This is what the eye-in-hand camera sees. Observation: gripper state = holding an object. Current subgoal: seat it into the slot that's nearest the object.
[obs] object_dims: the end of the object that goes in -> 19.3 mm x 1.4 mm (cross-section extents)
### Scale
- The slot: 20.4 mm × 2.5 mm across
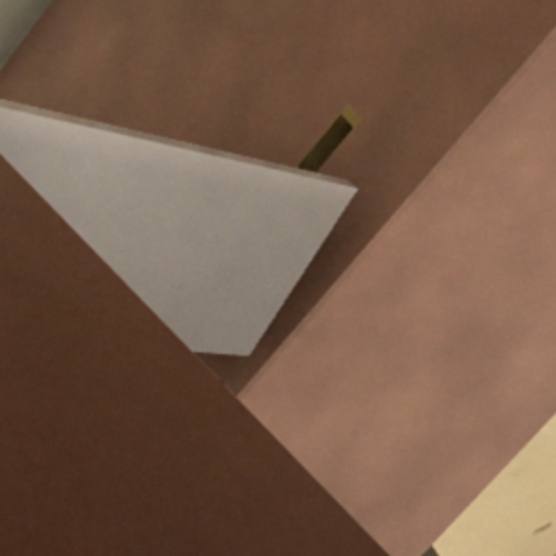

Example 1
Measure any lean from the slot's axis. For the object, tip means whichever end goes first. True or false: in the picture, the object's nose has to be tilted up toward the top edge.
False

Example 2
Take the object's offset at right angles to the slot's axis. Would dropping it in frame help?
No

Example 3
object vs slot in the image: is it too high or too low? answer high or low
low

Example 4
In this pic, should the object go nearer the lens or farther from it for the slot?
Farther

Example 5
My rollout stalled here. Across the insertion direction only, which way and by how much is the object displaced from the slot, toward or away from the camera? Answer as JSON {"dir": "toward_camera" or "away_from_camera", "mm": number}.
{"dir": "toward_camera", "mm": 13.2}

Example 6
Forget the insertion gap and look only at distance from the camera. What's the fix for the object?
Move it away from the camera.

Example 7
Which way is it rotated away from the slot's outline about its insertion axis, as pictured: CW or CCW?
CCW

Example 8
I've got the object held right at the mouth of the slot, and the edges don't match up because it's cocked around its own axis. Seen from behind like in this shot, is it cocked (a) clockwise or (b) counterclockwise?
b

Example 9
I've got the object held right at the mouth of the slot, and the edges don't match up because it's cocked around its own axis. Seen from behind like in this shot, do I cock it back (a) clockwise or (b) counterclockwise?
a

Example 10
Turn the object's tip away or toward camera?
toward
